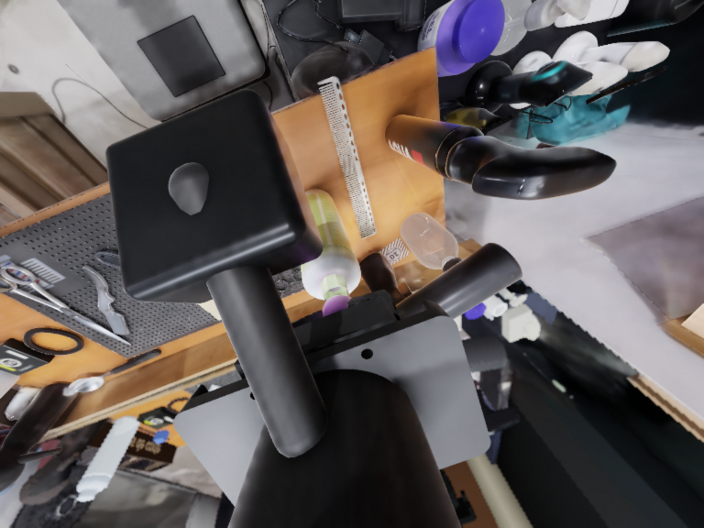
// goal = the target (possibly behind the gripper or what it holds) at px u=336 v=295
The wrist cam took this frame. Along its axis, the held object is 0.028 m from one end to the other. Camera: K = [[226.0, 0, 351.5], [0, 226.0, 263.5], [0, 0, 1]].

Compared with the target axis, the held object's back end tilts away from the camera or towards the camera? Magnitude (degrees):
7° towards

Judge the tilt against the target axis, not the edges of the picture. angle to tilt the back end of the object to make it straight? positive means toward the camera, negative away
-7°

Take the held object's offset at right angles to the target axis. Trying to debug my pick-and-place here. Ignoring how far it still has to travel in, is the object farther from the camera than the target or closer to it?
Farther

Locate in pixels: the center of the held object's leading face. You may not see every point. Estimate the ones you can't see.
(339, 307)

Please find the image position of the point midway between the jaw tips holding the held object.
(340, 310)

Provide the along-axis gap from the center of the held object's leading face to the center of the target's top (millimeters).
5.8

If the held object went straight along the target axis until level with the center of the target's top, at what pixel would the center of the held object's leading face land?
(338, 302)

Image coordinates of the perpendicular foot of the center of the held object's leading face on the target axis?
(337, 300)
